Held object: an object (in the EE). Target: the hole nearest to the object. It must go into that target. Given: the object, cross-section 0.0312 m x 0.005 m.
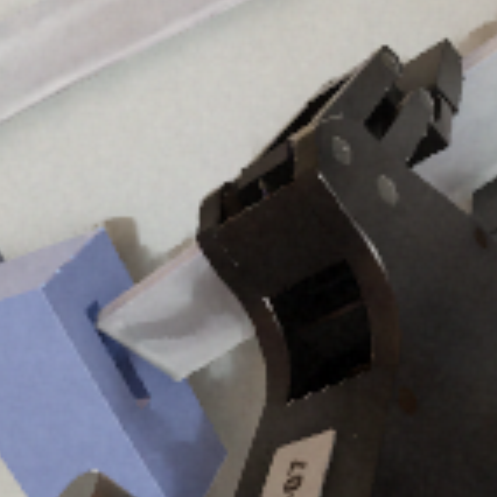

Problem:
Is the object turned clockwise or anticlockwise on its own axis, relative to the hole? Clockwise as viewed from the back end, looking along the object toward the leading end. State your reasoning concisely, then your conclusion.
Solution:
Across its leading end, its midline runs from (93, 322) to (178, 374)
Matched to the hole, that would run from (100, 306) to (173, 391)
So it's rolled about 25° anticlockwise
Answer: Anticlockwise
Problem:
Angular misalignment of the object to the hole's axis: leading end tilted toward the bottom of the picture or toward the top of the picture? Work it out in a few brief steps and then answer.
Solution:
Leading end at (137, 349)
50 mm back along its center line: (276, 259)
If it were straight, that would be at (299, 308)
The difference has a component of 53.4 px toward the top of the picture
At about 4.13 px/mm, that's 53.4 / 4.13 = 12.9 mm
Its back end leans asin(12.9 / 50) = 15° that way, so its leading end points toward the bottom of the picture
Answer: Down
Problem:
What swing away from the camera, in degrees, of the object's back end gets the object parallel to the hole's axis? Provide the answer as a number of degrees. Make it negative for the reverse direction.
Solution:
2
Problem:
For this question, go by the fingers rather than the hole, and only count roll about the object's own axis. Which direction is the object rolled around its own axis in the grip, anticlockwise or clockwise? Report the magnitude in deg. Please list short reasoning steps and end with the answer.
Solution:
Across its leading end, its midline runs from (93, 322) to (178, 374)
Square in the fingers, that would run from (96, 312) to (176, 384)
So it's rolled about 14° anticlockwise
Answer: 14° anticlockwise
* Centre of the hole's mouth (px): (118, 355)
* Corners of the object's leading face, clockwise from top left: (94, 315), (178, 367), (178, 381), (92, 329)
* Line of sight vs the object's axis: 53°
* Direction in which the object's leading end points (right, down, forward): [-0.75, 0.51, 0.41]
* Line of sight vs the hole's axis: 52°
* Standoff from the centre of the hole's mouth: 3.8 mm
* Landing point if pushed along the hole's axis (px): (126, 352)
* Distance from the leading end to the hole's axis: 3.8 mm
